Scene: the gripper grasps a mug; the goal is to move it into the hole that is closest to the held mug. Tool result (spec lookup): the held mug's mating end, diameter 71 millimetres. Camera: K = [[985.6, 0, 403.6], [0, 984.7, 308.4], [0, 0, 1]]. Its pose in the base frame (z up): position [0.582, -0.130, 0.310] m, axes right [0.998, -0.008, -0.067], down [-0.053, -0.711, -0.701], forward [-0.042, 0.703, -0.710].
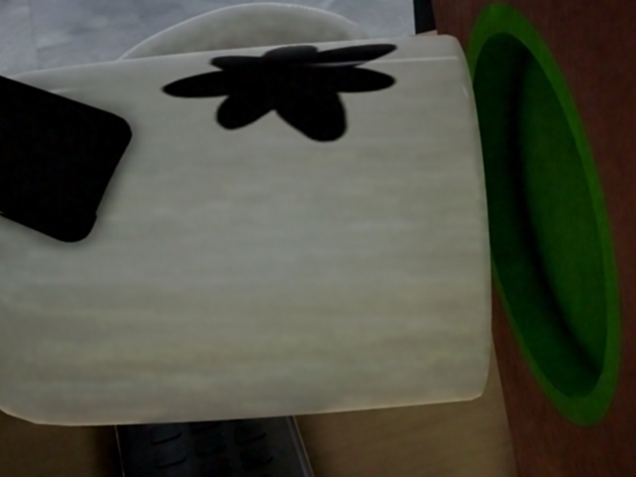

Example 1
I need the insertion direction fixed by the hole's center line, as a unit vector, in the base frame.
[0.97, 0.26, 0.00]

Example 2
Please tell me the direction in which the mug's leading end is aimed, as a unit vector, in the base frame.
[1.00, 0.08, -0.04]

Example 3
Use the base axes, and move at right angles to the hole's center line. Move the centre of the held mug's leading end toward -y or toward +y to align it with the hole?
-y

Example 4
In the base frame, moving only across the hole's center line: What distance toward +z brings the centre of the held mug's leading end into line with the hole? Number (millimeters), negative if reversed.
-1.3

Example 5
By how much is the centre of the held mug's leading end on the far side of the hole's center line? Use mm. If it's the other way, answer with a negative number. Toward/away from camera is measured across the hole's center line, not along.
1.4

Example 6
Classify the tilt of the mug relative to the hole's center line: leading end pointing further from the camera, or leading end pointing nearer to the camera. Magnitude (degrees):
nearer, 6.6°

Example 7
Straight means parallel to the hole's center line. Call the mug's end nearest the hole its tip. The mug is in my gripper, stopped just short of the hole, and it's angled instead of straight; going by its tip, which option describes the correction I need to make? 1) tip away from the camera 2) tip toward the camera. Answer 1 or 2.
1

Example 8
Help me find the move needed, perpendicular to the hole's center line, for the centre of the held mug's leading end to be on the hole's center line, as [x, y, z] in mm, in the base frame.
[0.8, -2.9, -1.3]

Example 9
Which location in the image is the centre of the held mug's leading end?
(465, 219)

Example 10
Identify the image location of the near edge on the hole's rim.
(593, 206)

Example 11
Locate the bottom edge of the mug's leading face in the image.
(478, 396)

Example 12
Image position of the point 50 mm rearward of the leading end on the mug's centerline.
(212, 238)

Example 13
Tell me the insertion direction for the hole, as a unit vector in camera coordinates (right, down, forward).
[0.96, -0.24, 0.14]

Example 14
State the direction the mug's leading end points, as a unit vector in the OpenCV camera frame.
[1.00, -0.08, 0.04]

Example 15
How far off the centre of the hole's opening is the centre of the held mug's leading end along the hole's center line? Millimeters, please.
12.3 mm

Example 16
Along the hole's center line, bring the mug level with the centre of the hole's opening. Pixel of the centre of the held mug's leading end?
(524, 205)
